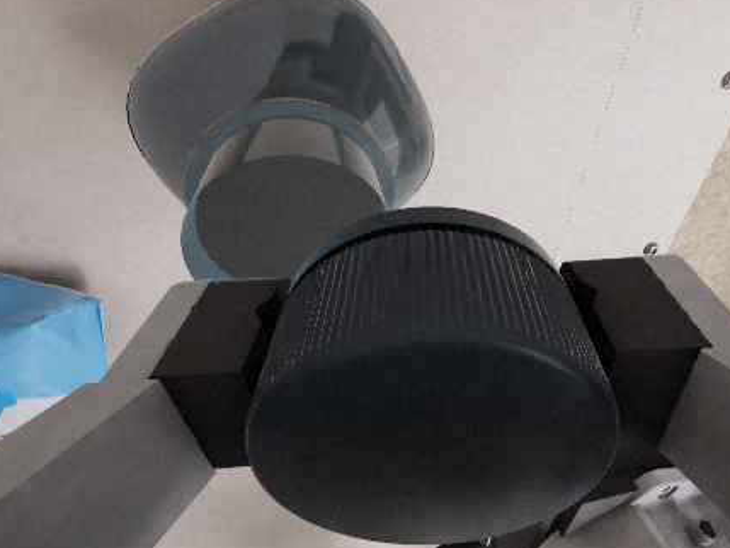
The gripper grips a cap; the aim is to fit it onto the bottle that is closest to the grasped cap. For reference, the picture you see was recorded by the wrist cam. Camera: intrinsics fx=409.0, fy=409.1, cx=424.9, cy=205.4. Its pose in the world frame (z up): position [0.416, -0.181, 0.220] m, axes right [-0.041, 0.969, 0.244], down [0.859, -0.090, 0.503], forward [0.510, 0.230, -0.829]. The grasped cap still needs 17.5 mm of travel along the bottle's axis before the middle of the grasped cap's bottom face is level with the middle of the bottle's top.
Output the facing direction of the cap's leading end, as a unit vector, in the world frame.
[0.00, 0.22, -0.98]

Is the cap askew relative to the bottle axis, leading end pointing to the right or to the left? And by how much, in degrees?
right, 12°

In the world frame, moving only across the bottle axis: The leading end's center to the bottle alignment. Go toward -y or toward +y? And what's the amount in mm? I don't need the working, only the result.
-y, 18.0 mm

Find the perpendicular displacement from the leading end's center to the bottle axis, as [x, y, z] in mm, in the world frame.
[-3.3, -18.0, 0.0]

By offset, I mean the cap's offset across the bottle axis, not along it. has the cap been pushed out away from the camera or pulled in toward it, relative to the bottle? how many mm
pushed out away from the camera, 4.7 mm
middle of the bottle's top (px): (294, 247)
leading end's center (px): (428, 325)
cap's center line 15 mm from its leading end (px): (432, 429)
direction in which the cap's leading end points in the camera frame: [-0.03, -0.51, 0.86]
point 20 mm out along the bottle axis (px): (291, 344)
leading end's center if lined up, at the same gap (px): (291, 328)
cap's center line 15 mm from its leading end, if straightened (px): (461, 426)
